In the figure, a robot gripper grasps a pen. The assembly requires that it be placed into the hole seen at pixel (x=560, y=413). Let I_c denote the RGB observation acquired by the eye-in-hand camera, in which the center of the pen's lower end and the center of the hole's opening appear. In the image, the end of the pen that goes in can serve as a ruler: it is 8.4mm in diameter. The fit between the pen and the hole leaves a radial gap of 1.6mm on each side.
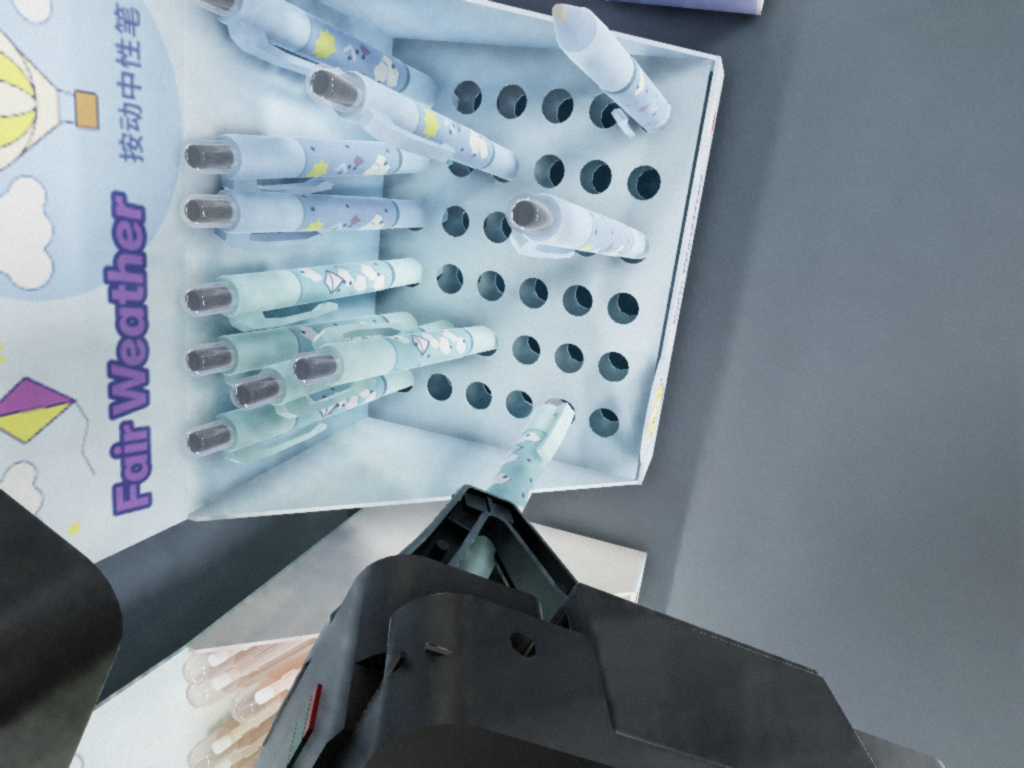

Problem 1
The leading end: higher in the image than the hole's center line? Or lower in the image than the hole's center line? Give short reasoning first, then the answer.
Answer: Leading end at (555, 407), hole at (560, 413)
Gap along the axis ≈ 21.9 mm
Pushed straight in, it lands at (570, 392)
Its miss has a component of 22.5 px up in the image
Scale that way ≈ 2.5 px/mm
Offset = 22.5 / 2.5 = 9.0 mm
Answer: higher
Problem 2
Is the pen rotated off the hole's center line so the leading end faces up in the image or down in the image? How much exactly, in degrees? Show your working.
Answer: Leading end at (555, 407)
50 mm back along its center line: (525, 462)
If it were straight, that would be at (511, 456)
The difference has a component of 5.2 px down in the image
At about 3.26 px/mm, that's 5.2 / 3.26 = 1.6 mm
Its tail end leans asin(1.6 / 50) = 2° that way, so its leading end points up in the image
Answer: up, 2 deg
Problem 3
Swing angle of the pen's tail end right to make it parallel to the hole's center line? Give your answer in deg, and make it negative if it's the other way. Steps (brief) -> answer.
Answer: Leading end at (555, 407)
50 mm back along its center line: (525, 462)
If it were straight, that would be at (511, 456)
The difference has a component of 13.9 px right
At about 3.33 px/mm, that's 13.9 / 3.33 = 4.2 mm
Its tail end leans asin(4.2 / 50) = 5° that way, so its leading end points left
Answer: -5
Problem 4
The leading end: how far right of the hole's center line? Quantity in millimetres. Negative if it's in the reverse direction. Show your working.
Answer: Leading end at (555, 407), hole at (560, 413)
Gap along the axis ≈ 21.9 mm
Pushed straight in, it lands at (570, 392)
Its miss has a component of 9.4 px right
Scale that way ≈ 2.54 px/mm
Offset = 9.4 / 2.54 = 3.7 mm
Answer: 3.7
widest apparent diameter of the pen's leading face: 24 px
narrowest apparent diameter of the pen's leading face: 22 px
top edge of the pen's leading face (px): (555, 396)
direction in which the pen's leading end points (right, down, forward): [0.23, -0.28, 0.93]
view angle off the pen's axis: 21 deg
